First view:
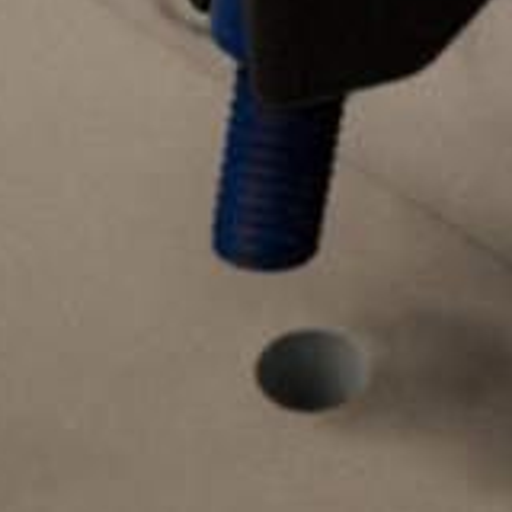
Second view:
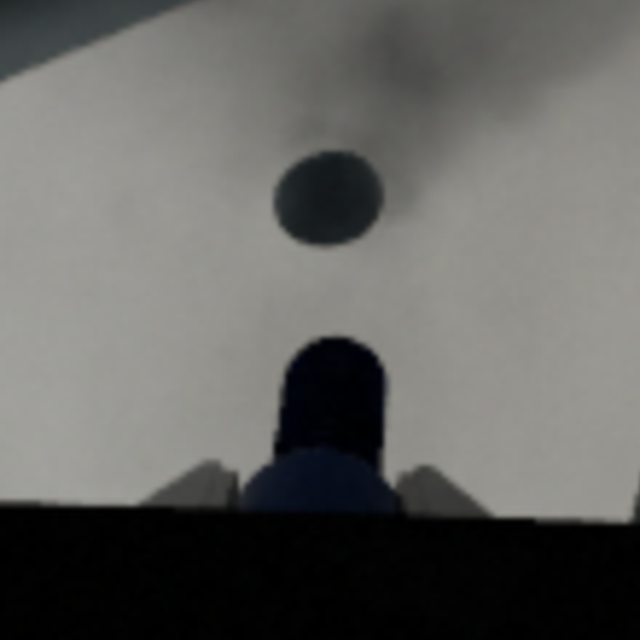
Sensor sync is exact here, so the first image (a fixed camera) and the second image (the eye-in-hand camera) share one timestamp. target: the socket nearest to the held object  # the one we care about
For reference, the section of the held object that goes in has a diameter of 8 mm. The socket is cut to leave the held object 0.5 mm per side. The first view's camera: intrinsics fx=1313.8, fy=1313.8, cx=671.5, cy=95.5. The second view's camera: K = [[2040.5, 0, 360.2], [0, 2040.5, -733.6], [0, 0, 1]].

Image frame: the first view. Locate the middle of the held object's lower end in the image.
[264, 244]

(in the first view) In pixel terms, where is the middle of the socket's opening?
[313, 368]

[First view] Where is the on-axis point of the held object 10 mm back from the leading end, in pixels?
[283, 130]

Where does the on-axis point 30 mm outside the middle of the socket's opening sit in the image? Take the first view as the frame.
[332, 86]

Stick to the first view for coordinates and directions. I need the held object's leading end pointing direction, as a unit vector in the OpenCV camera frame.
[-0.26, 0.90, 0.36]

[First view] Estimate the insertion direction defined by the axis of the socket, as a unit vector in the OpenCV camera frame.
[-0.20, 0.80, 0.56]

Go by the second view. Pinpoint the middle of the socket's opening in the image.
[329, 200]

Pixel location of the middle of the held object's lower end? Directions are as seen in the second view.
[335, 382]

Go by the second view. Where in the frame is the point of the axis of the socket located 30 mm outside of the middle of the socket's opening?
[365, 492]

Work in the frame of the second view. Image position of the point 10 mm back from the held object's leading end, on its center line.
[326, 466]

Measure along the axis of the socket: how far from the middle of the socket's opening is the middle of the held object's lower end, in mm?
15.2 mm

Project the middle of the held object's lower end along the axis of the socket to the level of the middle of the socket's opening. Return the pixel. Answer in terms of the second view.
[319, 244]

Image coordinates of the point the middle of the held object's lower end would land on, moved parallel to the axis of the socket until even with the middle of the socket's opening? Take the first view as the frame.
[260, 377]

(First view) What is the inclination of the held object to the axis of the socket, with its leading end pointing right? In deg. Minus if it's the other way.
-6

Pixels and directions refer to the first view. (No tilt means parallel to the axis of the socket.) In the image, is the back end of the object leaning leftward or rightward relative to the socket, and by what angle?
Rightward, 6°

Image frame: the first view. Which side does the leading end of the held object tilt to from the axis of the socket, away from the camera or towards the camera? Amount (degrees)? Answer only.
towards, 12°

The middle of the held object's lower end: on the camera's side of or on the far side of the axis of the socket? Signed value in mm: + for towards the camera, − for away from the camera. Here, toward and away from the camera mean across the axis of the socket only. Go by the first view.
1.0

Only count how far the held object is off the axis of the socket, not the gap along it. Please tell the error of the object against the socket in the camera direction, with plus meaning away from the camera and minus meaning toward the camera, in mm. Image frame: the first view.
-1.0 mm
